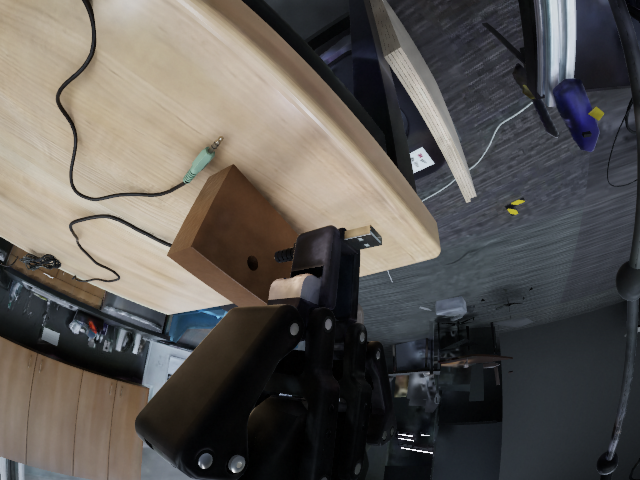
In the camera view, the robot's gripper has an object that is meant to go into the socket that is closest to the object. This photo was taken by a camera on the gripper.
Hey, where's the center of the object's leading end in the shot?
x=277, y=257

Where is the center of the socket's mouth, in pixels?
x=252, y=263

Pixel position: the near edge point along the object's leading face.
x=273, y=258

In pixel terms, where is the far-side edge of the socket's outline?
x=257, y=262

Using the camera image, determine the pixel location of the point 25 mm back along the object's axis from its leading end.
x=315, y=248

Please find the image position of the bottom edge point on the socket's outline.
x=254, y=270

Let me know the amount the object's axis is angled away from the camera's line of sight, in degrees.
49°

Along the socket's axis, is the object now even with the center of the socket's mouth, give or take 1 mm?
No

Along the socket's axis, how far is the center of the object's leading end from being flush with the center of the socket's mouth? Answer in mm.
21.5 mm

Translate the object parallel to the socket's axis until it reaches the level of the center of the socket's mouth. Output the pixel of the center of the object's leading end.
x=249, y=263

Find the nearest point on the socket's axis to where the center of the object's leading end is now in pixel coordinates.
x=281, y=256

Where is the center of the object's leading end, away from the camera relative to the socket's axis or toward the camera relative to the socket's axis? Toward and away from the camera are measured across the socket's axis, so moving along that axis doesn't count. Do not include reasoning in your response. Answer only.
Toward

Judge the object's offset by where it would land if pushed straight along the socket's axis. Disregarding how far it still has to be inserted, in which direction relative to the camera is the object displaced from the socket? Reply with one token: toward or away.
toward

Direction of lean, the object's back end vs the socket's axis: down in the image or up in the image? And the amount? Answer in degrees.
0°

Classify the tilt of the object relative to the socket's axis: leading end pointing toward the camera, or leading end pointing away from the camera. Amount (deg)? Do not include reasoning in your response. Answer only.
Away, 4°

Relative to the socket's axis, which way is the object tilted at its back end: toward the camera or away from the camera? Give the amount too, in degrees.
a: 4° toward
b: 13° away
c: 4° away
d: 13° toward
a
